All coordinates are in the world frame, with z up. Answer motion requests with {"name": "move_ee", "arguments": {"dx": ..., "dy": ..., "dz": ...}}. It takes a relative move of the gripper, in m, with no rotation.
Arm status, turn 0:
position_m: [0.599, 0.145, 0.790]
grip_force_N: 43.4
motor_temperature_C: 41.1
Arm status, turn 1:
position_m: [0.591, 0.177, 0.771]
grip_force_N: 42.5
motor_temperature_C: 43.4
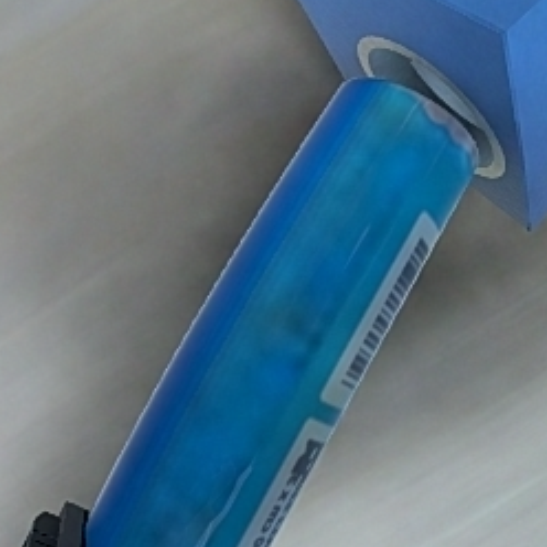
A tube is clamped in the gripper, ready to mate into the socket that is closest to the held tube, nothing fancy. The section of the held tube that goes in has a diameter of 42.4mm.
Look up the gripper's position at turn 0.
[0.599, 0.145, 0.790]
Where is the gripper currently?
[0.591, 0.177, 0.771]
